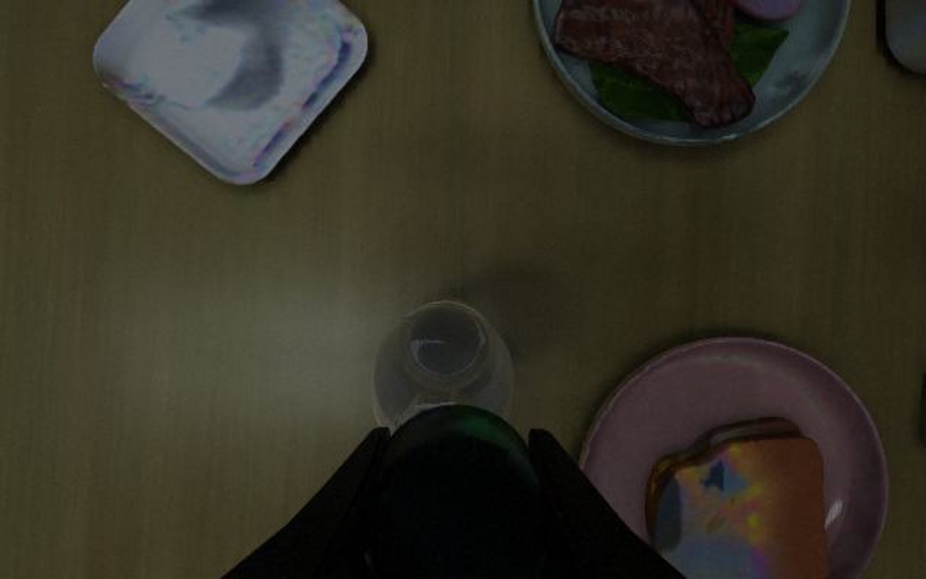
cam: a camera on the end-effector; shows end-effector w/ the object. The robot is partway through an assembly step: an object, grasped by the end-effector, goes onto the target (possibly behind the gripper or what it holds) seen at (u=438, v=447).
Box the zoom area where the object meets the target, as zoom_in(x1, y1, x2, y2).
zoom_in(250, 299, 530, 579)
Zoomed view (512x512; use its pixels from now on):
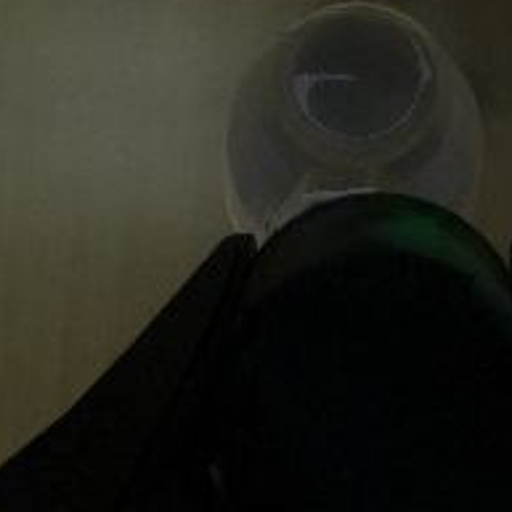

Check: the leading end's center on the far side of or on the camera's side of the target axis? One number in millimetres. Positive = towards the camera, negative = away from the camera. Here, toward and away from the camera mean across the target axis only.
4

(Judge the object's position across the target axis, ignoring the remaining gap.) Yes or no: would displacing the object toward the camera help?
No

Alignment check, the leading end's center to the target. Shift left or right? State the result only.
Left

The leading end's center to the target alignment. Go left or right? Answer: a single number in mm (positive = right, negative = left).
-4

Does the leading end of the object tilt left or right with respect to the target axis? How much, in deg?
0°

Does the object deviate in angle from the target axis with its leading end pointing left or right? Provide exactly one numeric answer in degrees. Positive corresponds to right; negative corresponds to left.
0
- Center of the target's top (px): (345, 271)
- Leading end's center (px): (376, 341)
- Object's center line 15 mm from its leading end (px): (377, 412)
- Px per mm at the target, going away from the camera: 7.0
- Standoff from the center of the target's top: 32 mm
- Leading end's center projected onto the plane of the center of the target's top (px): (373, 245)
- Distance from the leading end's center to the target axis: 5 mm
